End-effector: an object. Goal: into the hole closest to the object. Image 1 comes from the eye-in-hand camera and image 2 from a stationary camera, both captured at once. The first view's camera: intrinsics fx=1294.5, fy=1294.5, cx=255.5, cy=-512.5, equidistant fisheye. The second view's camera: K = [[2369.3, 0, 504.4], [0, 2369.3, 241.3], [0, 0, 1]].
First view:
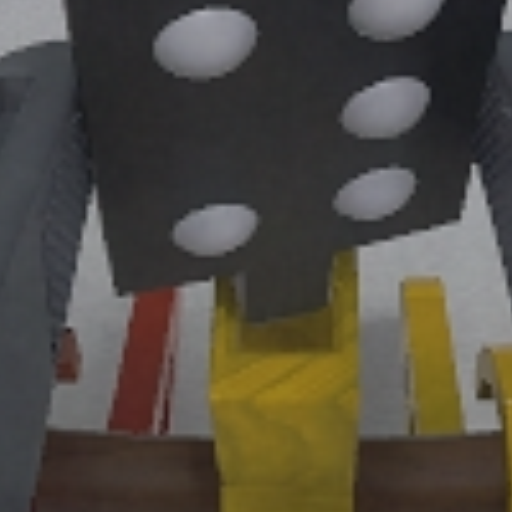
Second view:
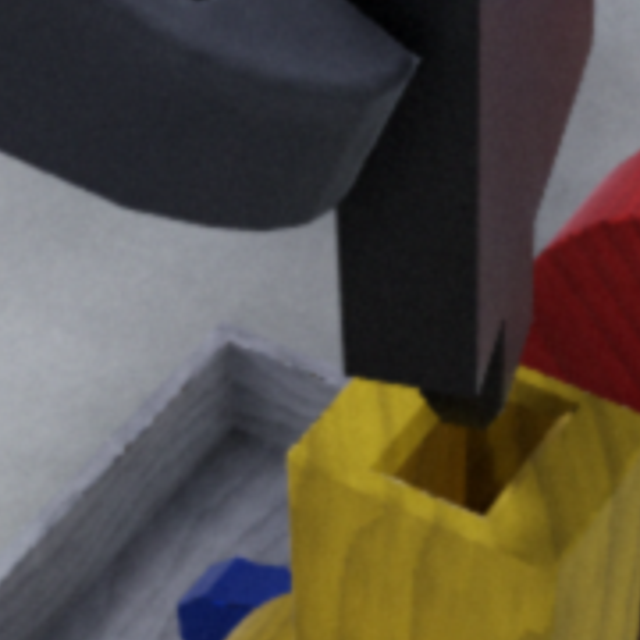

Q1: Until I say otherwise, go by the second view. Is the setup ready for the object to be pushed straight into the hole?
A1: No. Twist the object 16° clockwise, as seen from its top. Then push it straight in.

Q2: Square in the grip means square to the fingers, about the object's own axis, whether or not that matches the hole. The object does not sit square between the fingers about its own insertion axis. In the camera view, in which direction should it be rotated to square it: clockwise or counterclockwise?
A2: Clockwise

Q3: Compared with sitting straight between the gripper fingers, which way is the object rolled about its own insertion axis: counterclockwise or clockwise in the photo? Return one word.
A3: counterclockwise
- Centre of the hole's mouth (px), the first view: (285, 319)
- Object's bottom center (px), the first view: (280, 307)
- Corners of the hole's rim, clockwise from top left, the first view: (234, 288), (338, 289), (338, 350), (231, 350)
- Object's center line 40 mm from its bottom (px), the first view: (287, 58)
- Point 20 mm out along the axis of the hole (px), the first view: (282, 216)
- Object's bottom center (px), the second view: (476, 392)
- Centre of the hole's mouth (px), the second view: (476, 436)
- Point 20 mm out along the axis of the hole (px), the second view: (486, 175)
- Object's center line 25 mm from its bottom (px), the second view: (478, 52)
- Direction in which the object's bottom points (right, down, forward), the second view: [-0.01, 0.74, 0.67]
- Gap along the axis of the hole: 3 mm
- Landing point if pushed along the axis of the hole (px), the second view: (474, 430)
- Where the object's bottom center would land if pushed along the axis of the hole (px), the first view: (281, 322)
